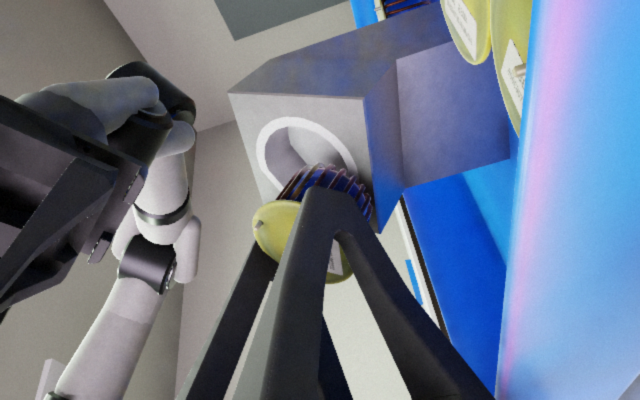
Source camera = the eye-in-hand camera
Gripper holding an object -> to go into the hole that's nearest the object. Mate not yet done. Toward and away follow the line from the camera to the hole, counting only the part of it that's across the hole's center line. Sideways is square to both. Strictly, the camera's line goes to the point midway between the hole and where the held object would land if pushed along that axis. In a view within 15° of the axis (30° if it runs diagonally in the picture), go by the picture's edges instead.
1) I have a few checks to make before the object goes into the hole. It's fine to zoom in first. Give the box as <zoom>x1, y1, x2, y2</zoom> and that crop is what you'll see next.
<zoom>220, 40, 460, 280</zoom>
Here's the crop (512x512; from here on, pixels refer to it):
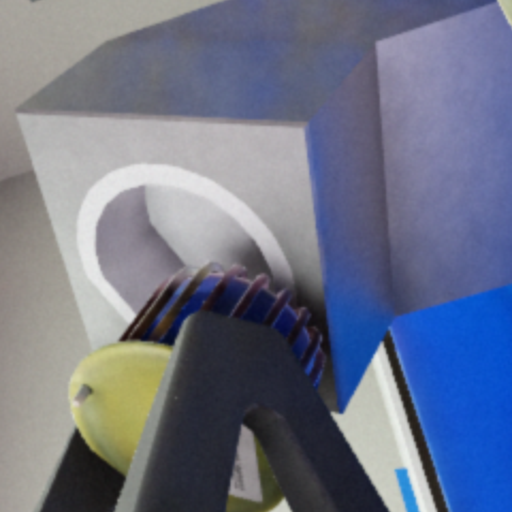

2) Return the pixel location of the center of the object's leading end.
(243, 327)

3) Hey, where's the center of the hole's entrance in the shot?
(182, 275)

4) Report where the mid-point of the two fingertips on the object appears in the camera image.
(170, 375)

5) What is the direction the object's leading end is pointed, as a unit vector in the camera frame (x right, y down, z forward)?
[0.40, -0.63, 0.66]

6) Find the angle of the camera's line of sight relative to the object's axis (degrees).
47°

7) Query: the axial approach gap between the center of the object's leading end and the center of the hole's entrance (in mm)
2 mm

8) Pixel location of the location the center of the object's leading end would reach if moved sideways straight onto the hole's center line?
(176, 282)

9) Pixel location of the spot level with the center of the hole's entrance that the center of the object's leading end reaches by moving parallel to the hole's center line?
(248, 319)

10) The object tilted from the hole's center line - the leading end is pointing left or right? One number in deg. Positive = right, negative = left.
-3

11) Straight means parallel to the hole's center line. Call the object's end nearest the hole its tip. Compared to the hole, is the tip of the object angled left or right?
Left.

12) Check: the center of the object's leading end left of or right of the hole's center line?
Right

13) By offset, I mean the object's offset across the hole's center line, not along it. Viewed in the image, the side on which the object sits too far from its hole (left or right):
Right
